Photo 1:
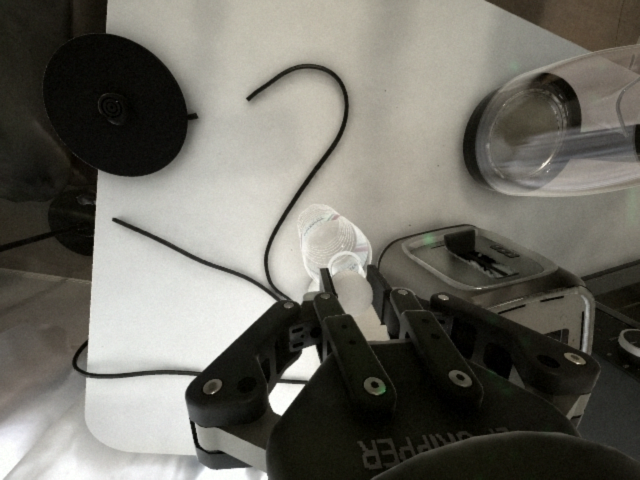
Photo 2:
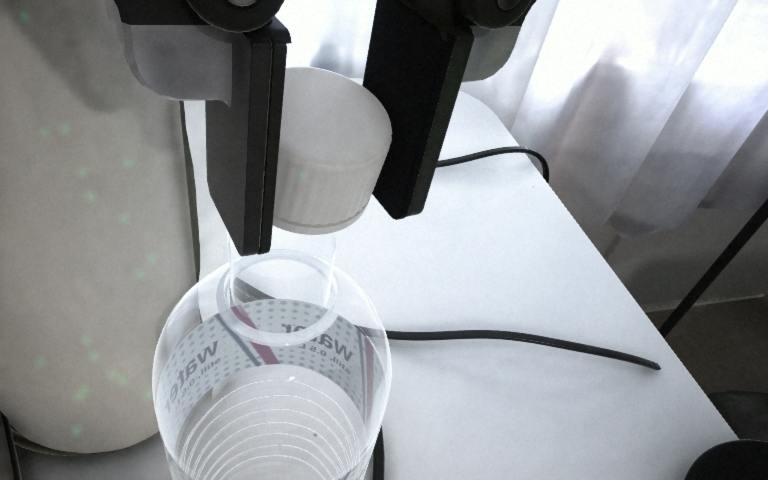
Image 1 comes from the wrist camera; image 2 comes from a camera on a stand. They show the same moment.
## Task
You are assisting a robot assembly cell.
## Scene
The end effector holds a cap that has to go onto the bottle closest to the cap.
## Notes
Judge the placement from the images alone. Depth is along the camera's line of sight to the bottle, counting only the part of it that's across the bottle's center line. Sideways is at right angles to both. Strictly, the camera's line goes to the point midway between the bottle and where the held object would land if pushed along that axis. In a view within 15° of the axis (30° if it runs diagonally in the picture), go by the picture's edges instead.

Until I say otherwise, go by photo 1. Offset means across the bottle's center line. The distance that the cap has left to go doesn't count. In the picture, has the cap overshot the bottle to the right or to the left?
It has overshot to the left.
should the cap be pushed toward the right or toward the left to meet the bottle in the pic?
toward the right
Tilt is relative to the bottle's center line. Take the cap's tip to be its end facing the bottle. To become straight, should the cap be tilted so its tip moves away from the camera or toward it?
It should be tilted so its tip moves toward the camera.
